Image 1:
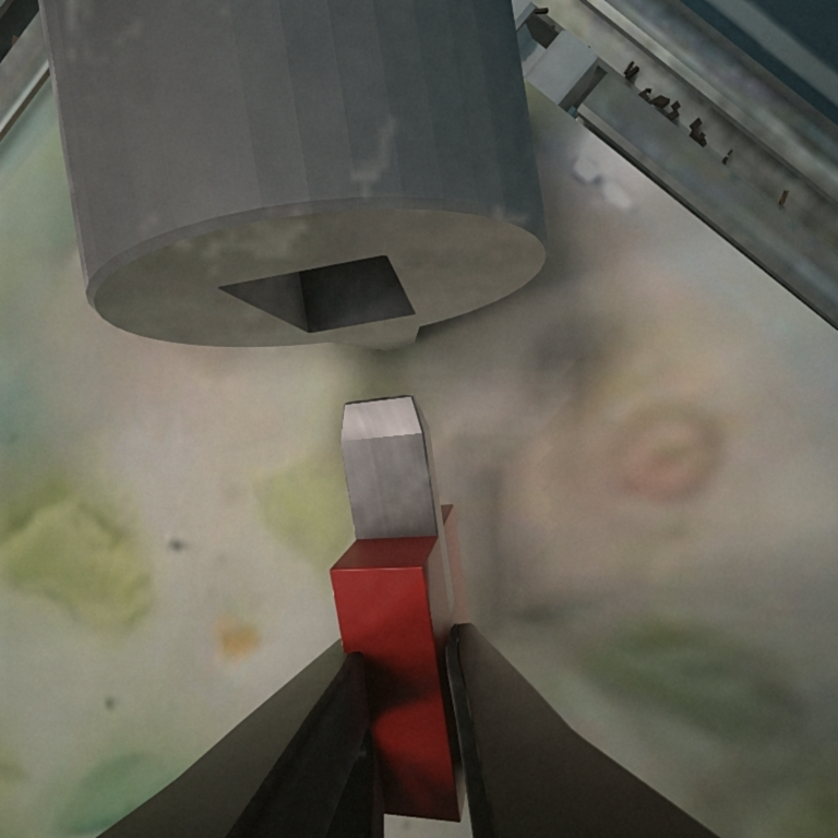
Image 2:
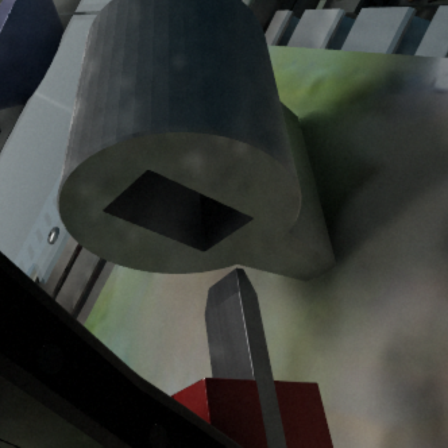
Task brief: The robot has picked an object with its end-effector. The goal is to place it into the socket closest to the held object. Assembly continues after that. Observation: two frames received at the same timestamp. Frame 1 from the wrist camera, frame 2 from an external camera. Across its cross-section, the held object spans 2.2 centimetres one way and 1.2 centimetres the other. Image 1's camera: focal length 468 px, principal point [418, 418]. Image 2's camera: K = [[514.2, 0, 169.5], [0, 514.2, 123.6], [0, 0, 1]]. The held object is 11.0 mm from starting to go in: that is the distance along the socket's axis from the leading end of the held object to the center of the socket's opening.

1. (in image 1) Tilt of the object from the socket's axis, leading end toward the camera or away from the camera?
Toward
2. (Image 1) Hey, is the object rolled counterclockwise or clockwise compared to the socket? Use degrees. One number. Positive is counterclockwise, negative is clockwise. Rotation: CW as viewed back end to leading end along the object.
9
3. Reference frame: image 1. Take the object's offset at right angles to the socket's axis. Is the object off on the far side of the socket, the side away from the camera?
Yes
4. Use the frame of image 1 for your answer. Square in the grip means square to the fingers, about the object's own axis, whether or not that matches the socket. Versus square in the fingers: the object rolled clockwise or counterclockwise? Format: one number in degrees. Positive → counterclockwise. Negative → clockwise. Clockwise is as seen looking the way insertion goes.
13
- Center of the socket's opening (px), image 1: [338, 303]
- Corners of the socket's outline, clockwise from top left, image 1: [215, 287], [386, 254], [416, 314], [309, 333]
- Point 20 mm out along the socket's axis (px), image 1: [365, 475]
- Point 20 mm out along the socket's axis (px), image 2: [181, 313]
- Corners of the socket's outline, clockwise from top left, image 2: [101, 210], [148, 169], [254, 218], [204, 252]
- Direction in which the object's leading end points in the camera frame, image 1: [-0.14, -0.98, -0.13]
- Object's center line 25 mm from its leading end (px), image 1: [405, 571]
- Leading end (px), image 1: [379, 398]
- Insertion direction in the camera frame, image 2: [-0.01, -0.71, 0.70]
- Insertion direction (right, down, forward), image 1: [-0.16, -0.99, -0.01]
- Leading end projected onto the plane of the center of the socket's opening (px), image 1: [366, 318]
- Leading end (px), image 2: [225, 278]
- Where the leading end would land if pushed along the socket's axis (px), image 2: [221, 228]
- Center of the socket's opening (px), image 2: [179, 214]
